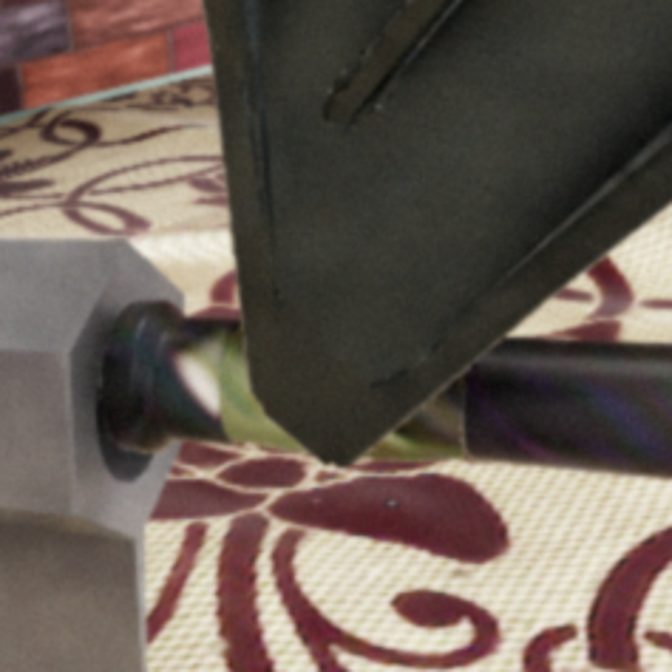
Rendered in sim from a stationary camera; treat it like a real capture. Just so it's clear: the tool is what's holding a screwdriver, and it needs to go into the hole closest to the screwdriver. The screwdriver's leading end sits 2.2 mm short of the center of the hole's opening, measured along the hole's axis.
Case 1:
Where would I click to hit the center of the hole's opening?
(134, 397)
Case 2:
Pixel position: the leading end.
(130, 375)
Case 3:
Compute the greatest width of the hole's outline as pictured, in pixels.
173
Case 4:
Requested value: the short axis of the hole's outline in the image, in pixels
71
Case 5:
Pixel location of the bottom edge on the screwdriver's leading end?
(124, 449)
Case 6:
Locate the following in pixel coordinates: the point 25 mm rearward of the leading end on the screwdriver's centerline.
(344, 389)
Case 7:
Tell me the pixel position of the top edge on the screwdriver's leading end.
(137, 300)
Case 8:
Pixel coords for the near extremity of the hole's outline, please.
(97, 395)
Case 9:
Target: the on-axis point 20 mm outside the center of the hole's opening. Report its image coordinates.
(294, 409)
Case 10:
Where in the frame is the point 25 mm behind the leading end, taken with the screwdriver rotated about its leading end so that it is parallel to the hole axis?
(344, 389)
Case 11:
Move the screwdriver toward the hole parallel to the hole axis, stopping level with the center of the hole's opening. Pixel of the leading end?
(113, 374)
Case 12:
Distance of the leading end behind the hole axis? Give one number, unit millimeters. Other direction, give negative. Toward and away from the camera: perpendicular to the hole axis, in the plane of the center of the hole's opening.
-7
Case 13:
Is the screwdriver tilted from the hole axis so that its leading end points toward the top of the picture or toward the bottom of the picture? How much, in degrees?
0 degrees
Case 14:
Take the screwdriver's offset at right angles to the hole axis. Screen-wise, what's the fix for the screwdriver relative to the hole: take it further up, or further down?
Take it further down on the screen.
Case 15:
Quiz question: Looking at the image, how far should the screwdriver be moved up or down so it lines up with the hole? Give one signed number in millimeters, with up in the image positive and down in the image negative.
-3 mm
